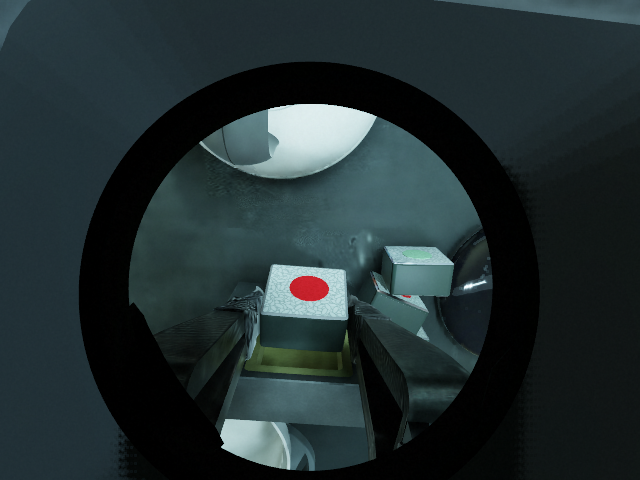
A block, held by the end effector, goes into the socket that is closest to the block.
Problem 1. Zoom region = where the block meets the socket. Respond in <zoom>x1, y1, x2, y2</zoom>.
<zoom>220, 250, 410, 440</zoom>
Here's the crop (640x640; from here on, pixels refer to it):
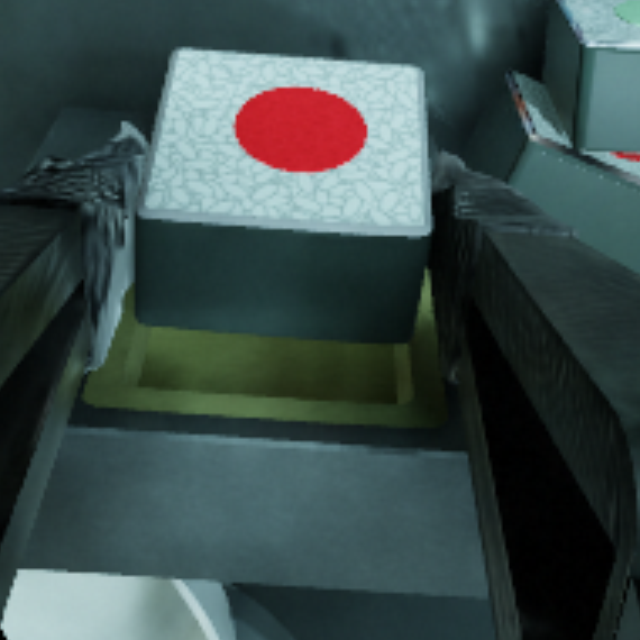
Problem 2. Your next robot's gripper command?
Tilt the block's tail end 14 degrees farther from the camera, pivoting on its leading end. Move the block 1.7 mm farther from the camera. Then push it straight in.
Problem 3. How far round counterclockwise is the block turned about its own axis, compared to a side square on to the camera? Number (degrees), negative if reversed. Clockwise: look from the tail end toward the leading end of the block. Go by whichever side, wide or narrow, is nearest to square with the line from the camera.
1
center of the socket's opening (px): (275, 314)
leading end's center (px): (282, 246)
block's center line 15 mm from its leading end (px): (290, 166)
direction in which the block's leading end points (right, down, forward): [-0.10, 0.87, 0.48]
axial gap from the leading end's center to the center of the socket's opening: 12.7 mm
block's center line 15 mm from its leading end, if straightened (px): (290, 152)
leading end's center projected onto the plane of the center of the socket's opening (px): (275, 321)
